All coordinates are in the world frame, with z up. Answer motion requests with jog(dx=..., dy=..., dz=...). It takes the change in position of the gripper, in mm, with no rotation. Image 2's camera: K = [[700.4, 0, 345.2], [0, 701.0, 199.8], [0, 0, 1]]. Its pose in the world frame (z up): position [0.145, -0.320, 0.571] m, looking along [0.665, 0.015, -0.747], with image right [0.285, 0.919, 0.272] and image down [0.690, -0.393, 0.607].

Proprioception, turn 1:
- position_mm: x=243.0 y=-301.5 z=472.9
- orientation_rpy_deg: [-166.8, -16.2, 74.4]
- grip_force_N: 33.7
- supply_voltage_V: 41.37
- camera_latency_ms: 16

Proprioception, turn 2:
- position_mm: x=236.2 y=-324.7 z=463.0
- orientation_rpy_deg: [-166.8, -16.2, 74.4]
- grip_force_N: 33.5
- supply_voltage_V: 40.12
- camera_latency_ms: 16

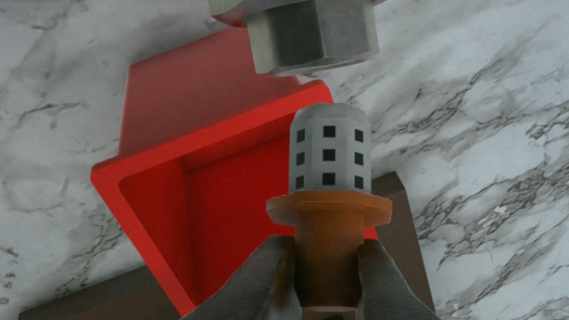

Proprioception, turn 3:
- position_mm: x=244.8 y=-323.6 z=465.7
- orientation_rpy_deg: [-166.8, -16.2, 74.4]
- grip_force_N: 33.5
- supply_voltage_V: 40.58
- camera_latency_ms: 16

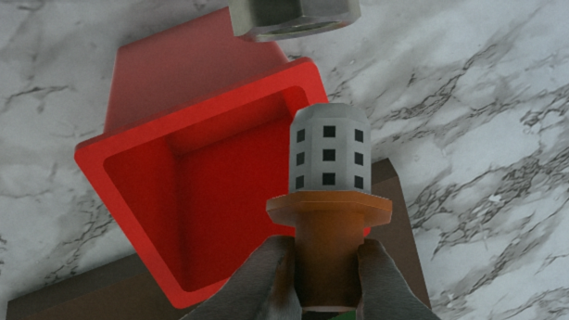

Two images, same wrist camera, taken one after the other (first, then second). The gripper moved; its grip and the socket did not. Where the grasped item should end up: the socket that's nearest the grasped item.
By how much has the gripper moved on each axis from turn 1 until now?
x=1.8 y=-22.1 z=-7.2
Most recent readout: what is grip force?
33.5 N
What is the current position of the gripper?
x=244.8 y=-323.6 z=465.7
